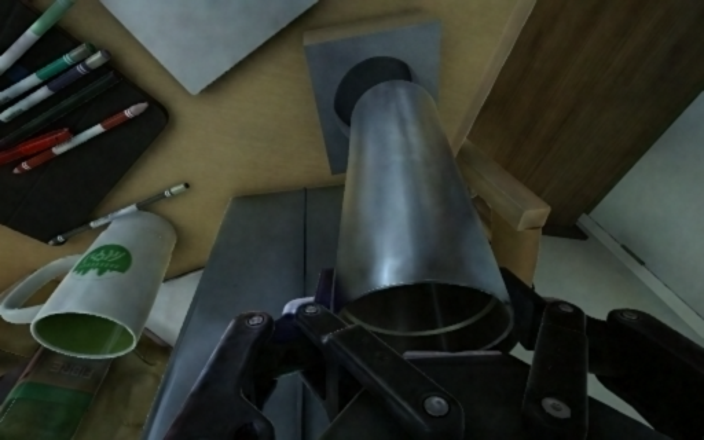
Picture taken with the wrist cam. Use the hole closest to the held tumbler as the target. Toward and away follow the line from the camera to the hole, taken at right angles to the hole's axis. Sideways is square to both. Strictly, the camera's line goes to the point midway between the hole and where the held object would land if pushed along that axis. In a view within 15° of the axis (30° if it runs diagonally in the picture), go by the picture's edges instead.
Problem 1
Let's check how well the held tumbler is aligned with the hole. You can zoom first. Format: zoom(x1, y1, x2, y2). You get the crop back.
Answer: zoom(230, 10, 660, 440)
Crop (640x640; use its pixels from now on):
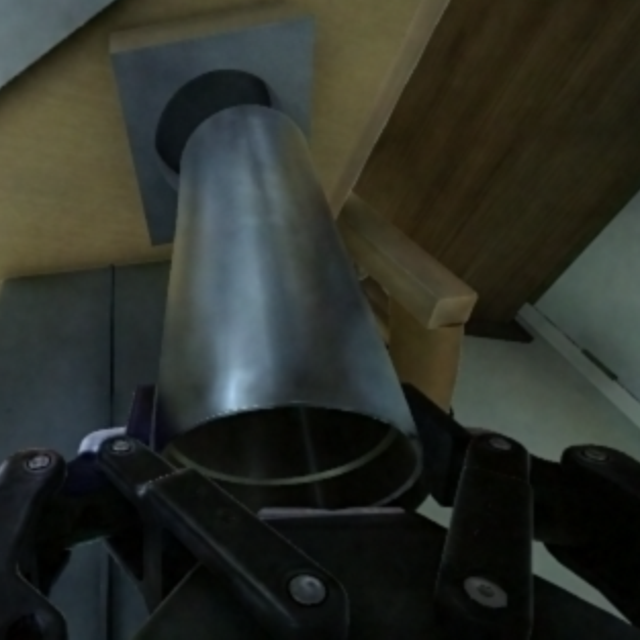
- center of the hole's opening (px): [221, 143]
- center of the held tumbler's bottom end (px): [243, 167]
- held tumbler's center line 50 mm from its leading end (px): [249, 216]
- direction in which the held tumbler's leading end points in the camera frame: [0.03, -0.71, 0.70]
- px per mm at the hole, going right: 1.7
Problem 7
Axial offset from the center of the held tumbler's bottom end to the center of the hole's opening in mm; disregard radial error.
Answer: Hard to tell at this size: probably 3 to 33 mm. A closer look would help.
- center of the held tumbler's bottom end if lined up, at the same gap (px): [226, 152]
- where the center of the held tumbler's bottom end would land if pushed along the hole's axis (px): [238, 158]
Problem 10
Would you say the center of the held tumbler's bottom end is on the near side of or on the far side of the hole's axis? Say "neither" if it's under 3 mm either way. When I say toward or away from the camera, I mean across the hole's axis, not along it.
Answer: far side
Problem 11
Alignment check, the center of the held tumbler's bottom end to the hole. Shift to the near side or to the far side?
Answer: near side
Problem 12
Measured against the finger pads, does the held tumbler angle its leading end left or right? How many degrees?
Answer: right, 2°
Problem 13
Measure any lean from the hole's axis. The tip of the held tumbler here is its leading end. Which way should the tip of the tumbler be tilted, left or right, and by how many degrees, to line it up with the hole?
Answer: Left, 10 degrees
